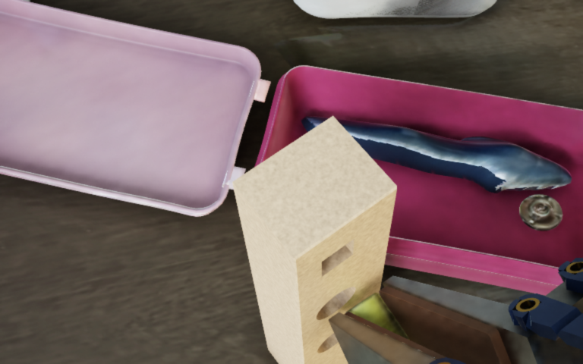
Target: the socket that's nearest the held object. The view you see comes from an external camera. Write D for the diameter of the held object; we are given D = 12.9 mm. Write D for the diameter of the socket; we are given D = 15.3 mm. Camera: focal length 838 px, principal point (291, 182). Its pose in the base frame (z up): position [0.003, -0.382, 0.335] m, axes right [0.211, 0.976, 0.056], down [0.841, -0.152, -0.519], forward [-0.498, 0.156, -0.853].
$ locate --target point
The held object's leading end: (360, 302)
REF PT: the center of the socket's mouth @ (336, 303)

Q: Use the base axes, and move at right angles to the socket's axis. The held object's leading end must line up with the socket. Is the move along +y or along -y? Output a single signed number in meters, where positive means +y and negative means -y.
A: -0.0080

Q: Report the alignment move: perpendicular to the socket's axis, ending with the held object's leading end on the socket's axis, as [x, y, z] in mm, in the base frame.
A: [3.6, -8.0, 6.3]

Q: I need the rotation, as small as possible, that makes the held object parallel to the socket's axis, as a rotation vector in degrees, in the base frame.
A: [6, -14, 0]

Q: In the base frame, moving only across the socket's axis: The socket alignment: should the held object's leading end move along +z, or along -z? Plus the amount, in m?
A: 0.0063 m +z

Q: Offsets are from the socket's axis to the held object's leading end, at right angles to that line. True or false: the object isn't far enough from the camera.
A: False

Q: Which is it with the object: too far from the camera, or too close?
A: Too far from the camera, 8.9 mm.

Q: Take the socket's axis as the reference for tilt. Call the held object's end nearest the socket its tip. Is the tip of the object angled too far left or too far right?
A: Too far right

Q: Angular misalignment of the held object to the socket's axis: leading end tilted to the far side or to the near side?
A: near side

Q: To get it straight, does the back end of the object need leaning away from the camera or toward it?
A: Toward the camera

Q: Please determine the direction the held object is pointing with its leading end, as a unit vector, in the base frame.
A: [-0.88, -0.39, 0.27]

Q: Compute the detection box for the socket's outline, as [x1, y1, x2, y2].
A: [316, 286, 355, 319]

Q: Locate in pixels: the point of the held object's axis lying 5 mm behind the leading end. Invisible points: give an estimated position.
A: (369, 315)

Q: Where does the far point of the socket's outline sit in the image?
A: (340, 308)

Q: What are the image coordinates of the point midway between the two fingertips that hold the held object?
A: (379, 327)

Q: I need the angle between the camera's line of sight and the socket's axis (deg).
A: 75

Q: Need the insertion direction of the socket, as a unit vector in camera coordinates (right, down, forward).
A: [-0.59, -0.70, 0.39]

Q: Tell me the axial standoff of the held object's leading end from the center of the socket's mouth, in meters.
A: 0.0023

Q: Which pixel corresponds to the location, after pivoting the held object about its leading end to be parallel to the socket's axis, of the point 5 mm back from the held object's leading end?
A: (370, 314)

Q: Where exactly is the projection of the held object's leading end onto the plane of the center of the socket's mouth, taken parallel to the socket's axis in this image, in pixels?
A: (355, 296)
